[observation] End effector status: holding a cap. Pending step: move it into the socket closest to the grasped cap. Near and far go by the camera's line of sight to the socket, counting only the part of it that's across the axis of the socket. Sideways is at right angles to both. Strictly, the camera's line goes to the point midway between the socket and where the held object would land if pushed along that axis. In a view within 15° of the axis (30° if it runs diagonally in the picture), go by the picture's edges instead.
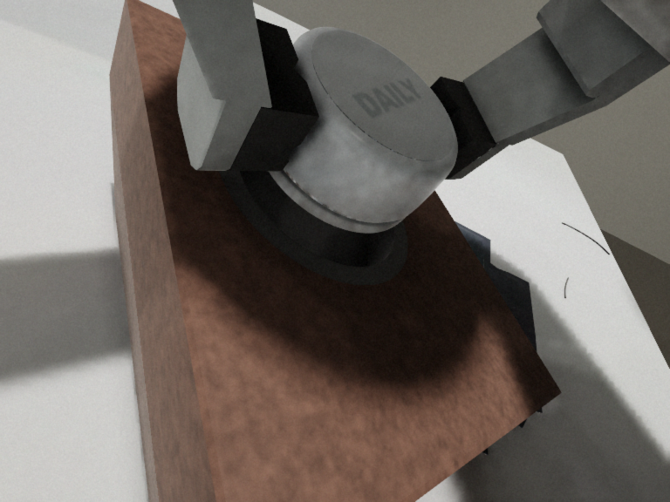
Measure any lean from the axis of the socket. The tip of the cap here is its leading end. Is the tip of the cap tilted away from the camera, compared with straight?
Yes
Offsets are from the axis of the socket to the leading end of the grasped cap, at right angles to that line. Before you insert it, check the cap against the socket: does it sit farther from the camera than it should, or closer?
Closer
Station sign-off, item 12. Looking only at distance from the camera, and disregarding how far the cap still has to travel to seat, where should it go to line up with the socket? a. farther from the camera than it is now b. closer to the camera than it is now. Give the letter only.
a
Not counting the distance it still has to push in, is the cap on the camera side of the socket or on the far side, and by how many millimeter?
On the camera side, 1 mm.
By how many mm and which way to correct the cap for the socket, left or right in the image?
2 mm right
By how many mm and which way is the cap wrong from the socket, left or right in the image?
2 mm left
